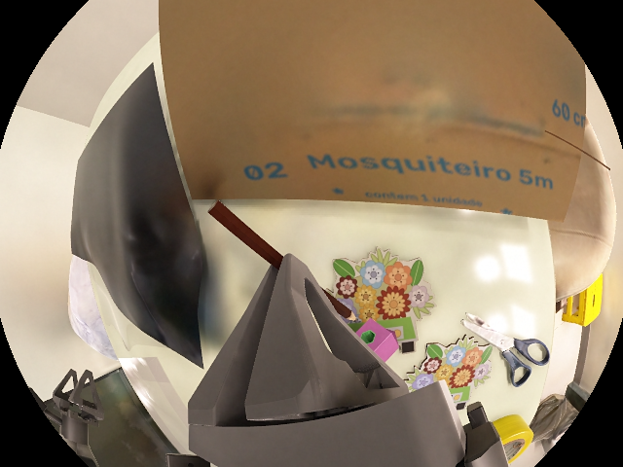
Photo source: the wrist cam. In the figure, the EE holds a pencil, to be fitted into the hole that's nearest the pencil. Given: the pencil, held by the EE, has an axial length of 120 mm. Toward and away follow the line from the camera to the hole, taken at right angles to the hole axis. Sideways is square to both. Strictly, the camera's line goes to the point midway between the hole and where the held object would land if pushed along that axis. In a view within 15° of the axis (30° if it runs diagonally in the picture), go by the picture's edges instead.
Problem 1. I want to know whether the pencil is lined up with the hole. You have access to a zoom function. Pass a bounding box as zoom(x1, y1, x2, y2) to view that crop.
zoom(300, 260, 400, 360)
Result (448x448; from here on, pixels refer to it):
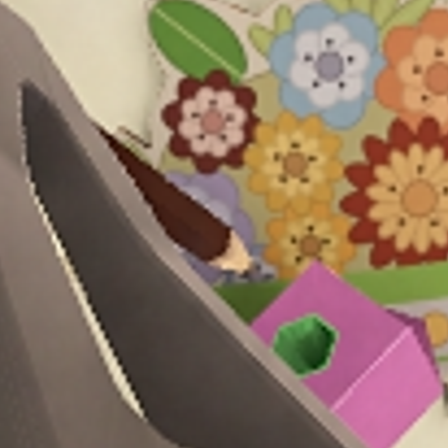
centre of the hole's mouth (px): (302, 347)
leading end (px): (256, 272)
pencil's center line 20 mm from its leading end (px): (192, 226)
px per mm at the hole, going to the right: 5.9
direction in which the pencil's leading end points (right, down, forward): [0.60, 0.61, 0.52]
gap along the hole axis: 20.8 mm
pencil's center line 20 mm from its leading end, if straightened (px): (208, 207)
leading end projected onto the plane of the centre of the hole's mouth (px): (297, 328)

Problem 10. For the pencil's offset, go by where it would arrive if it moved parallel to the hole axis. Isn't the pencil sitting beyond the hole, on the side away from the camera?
Yes

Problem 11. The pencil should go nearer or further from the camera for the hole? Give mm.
Nearer, 3.9 mm.

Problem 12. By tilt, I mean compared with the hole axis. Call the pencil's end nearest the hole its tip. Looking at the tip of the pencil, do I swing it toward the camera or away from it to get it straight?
Toward

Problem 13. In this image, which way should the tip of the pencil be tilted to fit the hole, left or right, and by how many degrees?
Left, 10 degrees
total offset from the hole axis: 4.1 mm
